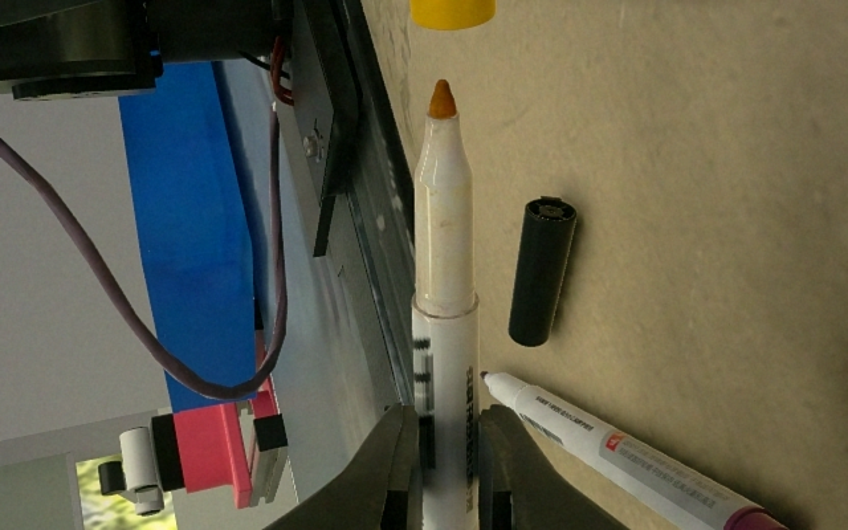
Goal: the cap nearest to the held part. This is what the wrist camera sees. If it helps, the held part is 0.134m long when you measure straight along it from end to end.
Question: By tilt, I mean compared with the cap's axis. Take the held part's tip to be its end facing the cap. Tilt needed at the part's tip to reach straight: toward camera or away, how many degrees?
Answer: Toward, 3°
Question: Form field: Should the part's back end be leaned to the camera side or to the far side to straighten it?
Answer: The back end should be leaned 3° to the far side.
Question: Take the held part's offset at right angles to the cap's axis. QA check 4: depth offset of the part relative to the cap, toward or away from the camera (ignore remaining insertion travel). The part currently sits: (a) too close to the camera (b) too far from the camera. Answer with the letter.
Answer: a
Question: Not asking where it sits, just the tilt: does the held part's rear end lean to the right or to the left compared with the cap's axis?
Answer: Left
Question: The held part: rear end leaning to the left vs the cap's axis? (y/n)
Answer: Yes
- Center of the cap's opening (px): (453, 14)
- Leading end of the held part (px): (442, 79)
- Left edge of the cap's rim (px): (417, 17)
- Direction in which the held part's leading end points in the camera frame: [-0.02, -0.84, -0.54]
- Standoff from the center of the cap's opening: 6.0 mm
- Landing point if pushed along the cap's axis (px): (439, 34)
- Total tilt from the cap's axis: 5°
